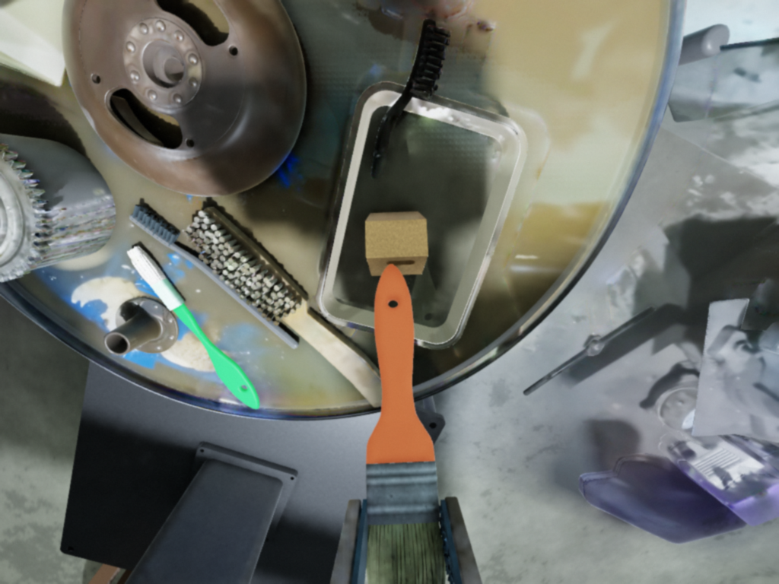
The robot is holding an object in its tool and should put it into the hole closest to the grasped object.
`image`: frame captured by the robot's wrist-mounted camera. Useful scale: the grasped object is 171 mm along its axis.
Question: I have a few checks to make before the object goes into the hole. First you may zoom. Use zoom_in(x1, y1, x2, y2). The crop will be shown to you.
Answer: zoom_in(350, 250, 470, 370)
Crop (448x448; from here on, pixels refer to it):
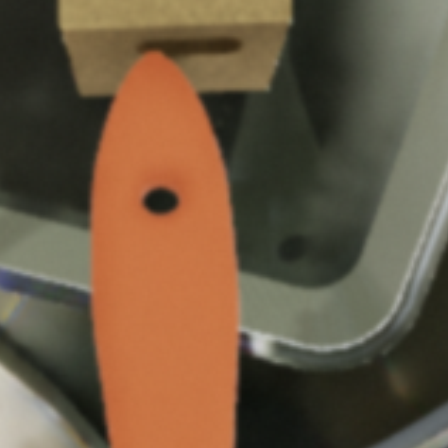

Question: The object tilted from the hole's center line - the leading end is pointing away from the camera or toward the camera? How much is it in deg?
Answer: 11° away

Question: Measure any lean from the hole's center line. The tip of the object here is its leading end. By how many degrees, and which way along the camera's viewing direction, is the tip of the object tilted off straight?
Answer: 11° away from the camera

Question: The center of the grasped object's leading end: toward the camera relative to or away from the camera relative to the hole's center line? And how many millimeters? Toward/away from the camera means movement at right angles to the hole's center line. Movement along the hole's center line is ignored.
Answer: 0 mm

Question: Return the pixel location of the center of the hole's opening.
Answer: (189, 47)

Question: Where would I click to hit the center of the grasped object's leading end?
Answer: (153, 57)

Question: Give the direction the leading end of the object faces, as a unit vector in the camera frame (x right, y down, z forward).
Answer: [-0.04, -0.93, 0.37]

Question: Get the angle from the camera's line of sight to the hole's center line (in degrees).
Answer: 74

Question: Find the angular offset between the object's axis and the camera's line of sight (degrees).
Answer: 63

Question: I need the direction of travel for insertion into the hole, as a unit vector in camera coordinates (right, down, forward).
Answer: [-0.03, -0.98, 0.19]

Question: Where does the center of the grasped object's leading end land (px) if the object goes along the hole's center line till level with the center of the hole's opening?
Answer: (153, 49)

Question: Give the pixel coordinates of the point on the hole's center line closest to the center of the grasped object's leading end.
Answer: (189, 55)

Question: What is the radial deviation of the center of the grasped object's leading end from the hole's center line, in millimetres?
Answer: 6
